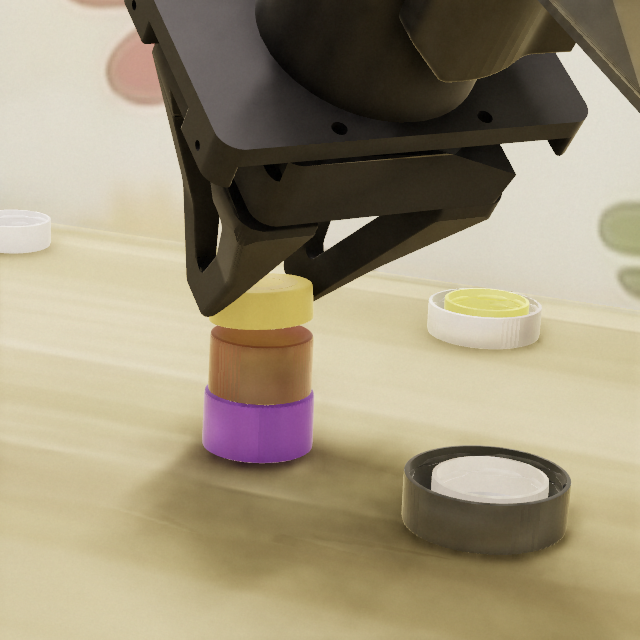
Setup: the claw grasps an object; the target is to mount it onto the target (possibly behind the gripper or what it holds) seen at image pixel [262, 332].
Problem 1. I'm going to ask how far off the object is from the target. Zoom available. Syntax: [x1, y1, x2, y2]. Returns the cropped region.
[160, 180, 370, 390]
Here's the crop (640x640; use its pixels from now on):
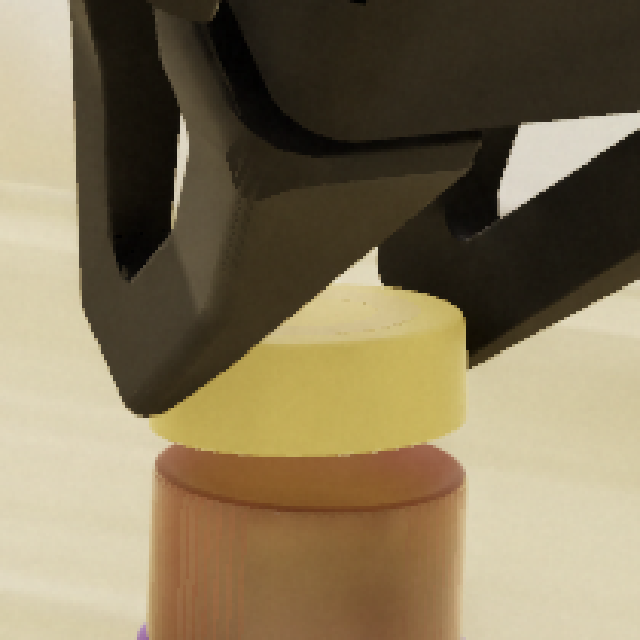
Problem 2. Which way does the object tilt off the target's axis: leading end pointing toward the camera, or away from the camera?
toward
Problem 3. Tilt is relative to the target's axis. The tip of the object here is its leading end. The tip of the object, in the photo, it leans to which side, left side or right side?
right
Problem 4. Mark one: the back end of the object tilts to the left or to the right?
left
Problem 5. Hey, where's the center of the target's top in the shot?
(310, 463)
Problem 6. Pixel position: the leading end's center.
(308, 421)
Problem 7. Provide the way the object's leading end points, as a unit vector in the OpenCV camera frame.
[0.02, 0.98, 0.22]
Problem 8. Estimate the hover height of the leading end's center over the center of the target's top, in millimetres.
4.3 mm
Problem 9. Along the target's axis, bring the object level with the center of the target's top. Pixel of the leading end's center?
(306, 465)
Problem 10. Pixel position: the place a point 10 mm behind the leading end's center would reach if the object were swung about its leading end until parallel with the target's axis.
(312, 316)
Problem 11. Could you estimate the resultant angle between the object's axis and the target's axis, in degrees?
5 degrees
